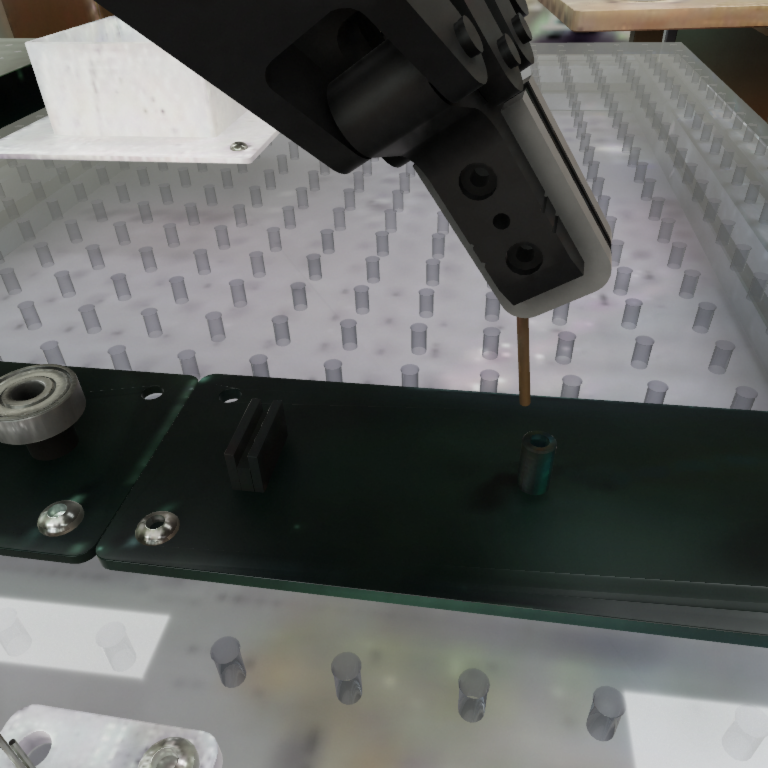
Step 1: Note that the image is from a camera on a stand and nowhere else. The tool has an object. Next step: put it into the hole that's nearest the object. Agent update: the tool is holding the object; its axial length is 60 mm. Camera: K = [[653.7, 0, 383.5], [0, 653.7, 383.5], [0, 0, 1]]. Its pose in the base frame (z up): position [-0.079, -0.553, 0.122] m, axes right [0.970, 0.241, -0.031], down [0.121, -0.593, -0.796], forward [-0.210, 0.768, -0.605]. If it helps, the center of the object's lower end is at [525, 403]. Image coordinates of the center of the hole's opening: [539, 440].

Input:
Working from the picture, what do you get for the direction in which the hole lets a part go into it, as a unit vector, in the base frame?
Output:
[0.00, 0.00, -1.00]
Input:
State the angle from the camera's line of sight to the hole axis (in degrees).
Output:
49 deg
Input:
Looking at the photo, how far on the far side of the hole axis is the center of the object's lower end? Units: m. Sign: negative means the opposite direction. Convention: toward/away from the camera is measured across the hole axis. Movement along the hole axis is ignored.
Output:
0.0044
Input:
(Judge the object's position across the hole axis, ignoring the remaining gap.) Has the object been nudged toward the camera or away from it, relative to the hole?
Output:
Away from it
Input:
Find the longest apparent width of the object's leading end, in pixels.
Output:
11 px
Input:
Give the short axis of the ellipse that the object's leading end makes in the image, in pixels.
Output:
7 px
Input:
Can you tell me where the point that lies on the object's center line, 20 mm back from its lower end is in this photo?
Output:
[523, 330]
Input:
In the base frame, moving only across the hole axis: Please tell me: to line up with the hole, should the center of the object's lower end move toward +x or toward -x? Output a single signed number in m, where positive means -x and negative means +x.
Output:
-0.0043
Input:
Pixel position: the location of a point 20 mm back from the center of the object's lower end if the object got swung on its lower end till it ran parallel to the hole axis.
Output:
[534, 330]
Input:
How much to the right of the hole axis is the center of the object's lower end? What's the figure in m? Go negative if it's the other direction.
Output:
-0.0044
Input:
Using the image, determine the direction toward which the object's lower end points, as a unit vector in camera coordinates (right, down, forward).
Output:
[0.15, 0.80, 0.58]
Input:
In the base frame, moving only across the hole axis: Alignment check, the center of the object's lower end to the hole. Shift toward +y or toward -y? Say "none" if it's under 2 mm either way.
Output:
-y
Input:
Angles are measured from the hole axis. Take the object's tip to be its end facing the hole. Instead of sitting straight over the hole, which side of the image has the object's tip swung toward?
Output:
Right
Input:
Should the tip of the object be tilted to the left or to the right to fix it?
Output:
The tip should be tilted to the left.
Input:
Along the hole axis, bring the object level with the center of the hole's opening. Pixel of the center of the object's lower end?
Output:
[522, 425]
